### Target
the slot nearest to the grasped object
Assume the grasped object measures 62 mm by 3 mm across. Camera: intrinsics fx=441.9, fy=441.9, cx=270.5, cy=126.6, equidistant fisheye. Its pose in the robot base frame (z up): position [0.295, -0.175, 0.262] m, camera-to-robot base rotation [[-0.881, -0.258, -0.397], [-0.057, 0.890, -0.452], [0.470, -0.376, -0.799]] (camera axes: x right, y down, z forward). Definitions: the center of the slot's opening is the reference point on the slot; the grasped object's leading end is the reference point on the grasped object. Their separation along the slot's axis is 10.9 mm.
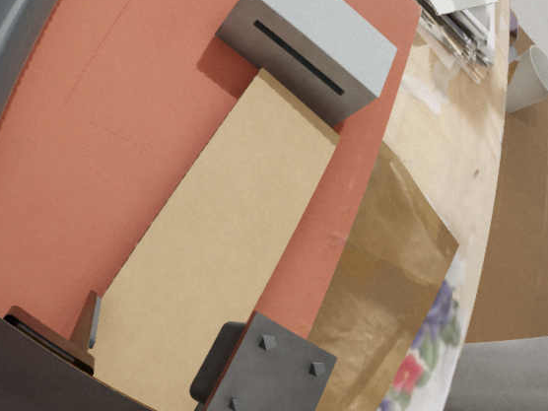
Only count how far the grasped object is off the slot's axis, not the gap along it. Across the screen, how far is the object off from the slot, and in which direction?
13.9 mm to the right
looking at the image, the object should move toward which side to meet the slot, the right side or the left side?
the left side
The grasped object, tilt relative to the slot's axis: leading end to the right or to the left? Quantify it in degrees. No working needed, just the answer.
1.0 degrees right
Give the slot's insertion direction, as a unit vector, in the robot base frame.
[-0.42, -0.91, 0.00]
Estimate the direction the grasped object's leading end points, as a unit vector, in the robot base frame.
[-0.43, -0.90, 0.02]
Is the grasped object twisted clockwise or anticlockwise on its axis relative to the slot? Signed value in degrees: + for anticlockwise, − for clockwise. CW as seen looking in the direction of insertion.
-3.1
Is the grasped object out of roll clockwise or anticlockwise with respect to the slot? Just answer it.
clockwise
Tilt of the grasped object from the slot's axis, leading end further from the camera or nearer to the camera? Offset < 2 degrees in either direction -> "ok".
ok
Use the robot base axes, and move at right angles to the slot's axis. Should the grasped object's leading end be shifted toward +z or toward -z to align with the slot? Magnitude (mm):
16.7 mm +z
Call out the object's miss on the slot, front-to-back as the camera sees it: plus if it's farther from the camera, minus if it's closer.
+20.3 mm
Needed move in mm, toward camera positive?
20.3 mm
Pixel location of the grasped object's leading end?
(301, 103)
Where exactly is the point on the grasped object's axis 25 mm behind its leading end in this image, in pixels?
(283, 134)
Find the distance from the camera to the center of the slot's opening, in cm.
24.6 cm
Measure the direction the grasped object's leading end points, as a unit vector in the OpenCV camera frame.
[0.44, -0.70, 0.56]
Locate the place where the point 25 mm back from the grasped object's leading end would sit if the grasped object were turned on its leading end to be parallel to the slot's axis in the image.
(284, 134)
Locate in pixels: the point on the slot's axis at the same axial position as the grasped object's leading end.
(292, 70)
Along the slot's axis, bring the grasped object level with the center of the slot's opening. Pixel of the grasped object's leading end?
(308, 91)
